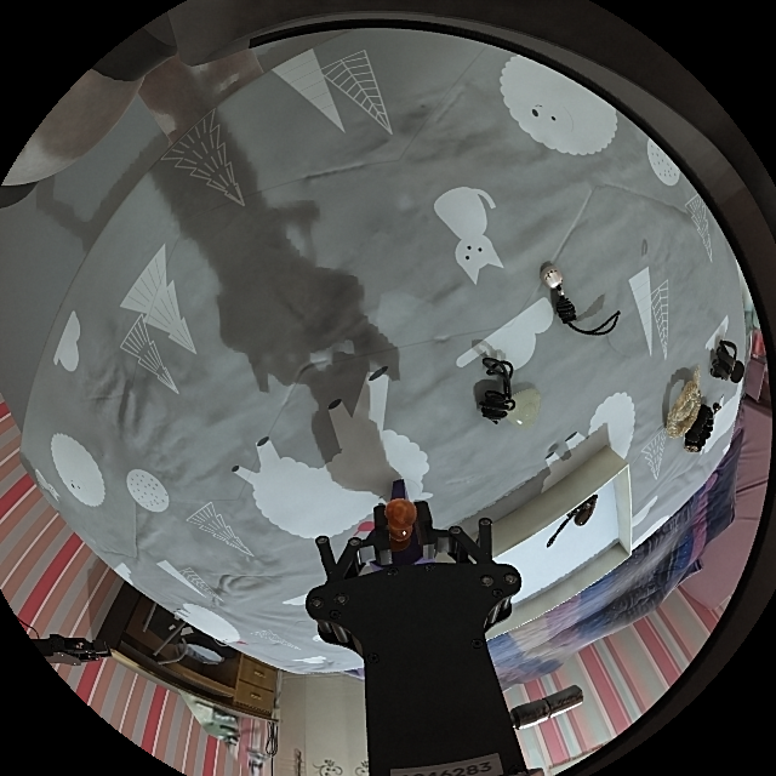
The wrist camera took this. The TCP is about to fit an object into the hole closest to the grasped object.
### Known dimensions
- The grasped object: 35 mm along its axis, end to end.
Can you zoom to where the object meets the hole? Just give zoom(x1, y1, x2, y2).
zoom(320, 480, 450, 610)
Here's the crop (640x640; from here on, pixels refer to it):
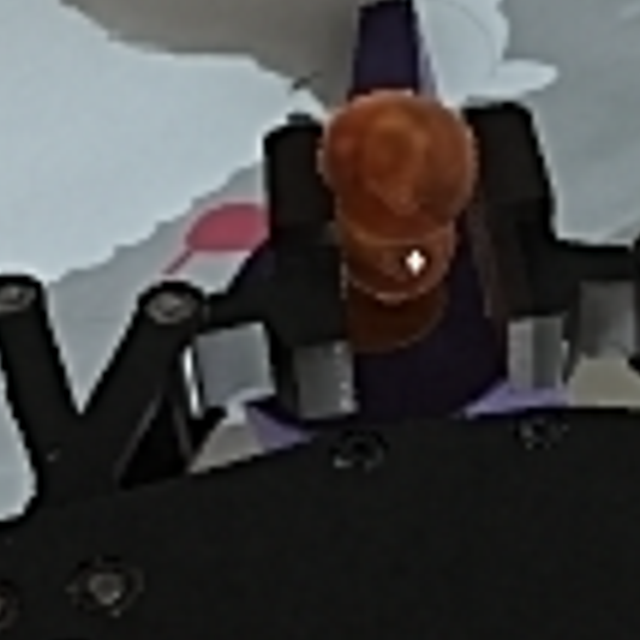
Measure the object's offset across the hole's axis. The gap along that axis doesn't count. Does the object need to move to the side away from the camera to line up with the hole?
Yes
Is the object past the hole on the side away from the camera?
No
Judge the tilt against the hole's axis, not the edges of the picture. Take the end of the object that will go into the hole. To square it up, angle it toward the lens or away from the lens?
Toward the lens
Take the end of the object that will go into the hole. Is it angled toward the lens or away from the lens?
Away from the lens
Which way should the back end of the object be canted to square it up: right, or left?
It should be canted left.
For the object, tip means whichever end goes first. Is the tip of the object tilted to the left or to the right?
The tip is tilted to the left.
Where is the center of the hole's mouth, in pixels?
(378, 303)
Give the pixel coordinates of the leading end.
(392, 291)
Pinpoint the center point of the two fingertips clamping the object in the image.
(400, 176)
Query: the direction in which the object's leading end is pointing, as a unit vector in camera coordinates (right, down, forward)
[0.01, 0.88, 0.47]
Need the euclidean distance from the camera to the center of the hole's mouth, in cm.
20.0 cm
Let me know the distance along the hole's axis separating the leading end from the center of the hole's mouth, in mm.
4.2 mm
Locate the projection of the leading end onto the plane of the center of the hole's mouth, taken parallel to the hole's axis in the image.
(398, 310)
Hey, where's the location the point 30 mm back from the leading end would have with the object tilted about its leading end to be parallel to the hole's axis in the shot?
(341, 134)
